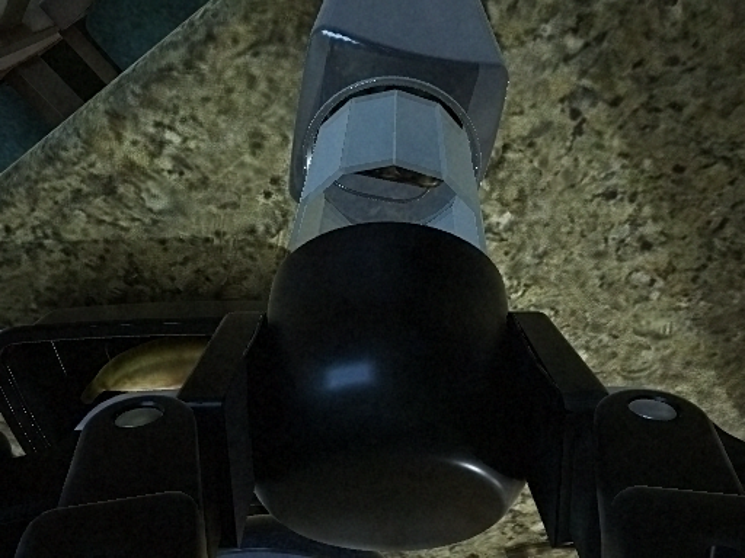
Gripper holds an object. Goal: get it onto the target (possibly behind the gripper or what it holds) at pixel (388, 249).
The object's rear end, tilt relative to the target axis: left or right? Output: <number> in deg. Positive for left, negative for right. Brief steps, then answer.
Leading end at (387, 306)
30 mm back along its center line: (386, 445)
If it were straight, that would be at (384, 423)
The difference has a component of 2.7 px right
At about 6.11 px/mm, that's 2.7 / 6.11 = 0.4 mm
Its rear end leans asin(0.4 / 30) = 1° that way, so its leading end points left
Answer: -1

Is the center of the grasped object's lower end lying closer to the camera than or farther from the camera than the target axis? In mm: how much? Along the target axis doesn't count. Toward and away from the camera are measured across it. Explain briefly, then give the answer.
Leading end at (387, 306), target at (388, 249)
Gap along the axis ≈ 10.5 mm
Pushed straight on, it lands at (388, 275)
Its miss has a component of 26.0 px farther from the camera
Scale that way ≈ 3.94 px/mm
Offset = 26.0 / 3.94 = 6.6 mm
Answer: 6.6 mm farther

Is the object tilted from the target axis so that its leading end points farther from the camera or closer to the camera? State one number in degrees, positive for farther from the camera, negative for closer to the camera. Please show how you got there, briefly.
If it were straight, the object would be seen about 39° from end-on
It's seen about 51° from end-on
Its rear end leans 51 - 39 = 12° farther from the camera, so its leading end points closer to the camera
Answer: -12

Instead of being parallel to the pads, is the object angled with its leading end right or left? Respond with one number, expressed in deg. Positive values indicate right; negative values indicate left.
+2
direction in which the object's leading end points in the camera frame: [0.02, -0.75, 0.66]
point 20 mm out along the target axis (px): (386, 310)
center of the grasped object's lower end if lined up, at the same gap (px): (387, 279)
